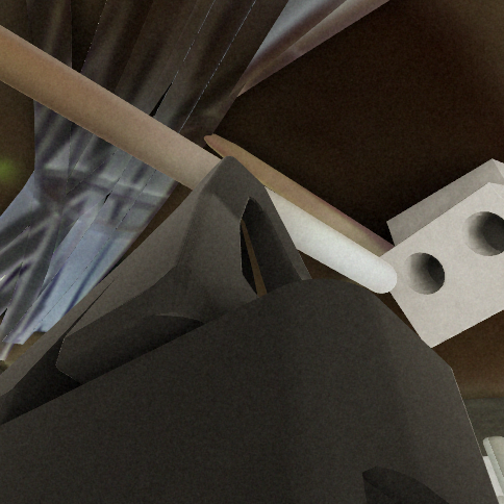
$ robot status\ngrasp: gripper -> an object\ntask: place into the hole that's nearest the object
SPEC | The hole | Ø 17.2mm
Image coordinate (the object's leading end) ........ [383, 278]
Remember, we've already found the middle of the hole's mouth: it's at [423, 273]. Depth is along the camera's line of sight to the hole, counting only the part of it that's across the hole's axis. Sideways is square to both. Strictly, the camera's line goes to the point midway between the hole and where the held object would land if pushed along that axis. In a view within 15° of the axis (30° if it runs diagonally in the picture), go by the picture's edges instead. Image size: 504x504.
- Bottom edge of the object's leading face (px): [386, 294]
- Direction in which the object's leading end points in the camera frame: [0.68, 0.43, 0.59]
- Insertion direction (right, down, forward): [0.70, 0.11, 0.70]
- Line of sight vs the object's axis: 28 degrees
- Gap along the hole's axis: 34 mm
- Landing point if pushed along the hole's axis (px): [417, 271]
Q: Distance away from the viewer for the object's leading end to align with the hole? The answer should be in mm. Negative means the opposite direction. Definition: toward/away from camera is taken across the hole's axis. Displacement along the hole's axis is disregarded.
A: -2
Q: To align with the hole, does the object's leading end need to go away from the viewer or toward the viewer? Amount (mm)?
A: 2 mm toward
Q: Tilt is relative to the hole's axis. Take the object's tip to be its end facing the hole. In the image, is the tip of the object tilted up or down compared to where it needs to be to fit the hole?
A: down
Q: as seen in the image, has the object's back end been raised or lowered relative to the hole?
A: it's been raised.
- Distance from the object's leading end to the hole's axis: 2 mm
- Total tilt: 20 degrees
